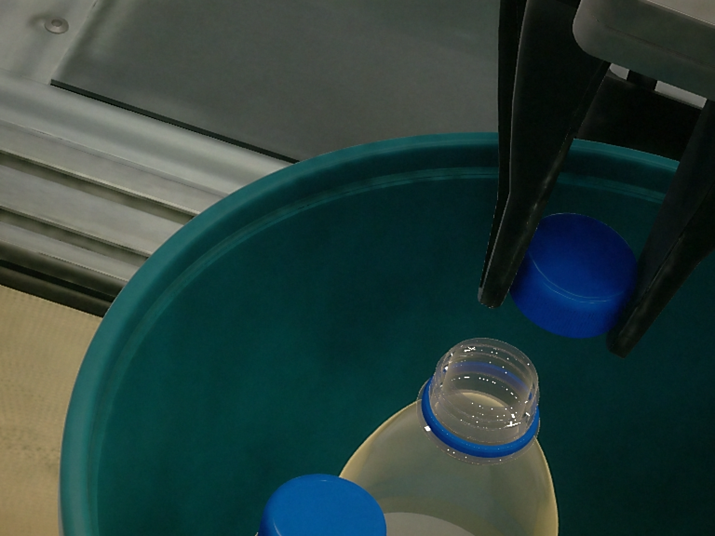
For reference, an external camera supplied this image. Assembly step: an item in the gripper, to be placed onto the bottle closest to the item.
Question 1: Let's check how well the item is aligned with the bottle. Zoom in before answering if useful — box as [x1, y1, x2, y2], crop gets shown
[350, 186, 700, 536]
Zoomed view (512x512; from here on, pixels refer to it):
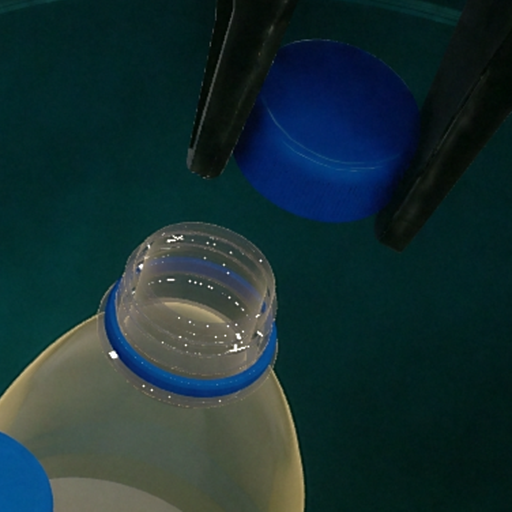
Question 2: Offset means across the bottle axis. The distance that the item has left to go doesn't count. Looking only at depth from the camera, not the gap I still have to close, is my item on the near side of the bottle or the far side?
It's on the far side.
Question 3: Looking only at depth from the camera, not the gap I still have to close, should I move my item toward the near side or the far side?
Toward the near side.
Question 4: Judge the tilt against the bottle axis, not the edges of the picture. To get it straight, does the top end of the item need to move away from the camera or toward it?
Away
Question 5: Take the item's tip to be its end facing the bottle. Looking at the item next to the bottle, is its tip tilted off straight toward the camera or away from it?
Its tip is tilted off away from the camera.
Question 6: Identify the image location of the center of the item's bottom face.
(316, 150)
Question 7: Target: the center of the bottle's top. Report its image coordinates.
(205, 274)
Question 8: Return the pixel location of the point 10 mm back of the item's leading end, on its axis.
(333, 114)
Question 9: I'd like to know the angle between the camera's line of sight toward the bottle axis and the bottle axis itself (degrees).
44 degrees
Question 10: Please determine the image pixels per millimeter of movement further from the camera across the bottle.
4.2
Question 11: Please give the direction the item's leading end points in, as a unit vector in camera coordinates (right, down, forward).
[-0.23, 0.62, 0.75]
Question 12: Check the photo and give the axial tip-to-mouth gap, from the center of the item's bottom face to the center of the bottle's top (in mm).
27.8 mm
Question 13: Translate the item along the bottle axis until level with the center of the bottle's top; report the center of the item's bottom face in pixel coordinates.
(279, 259)
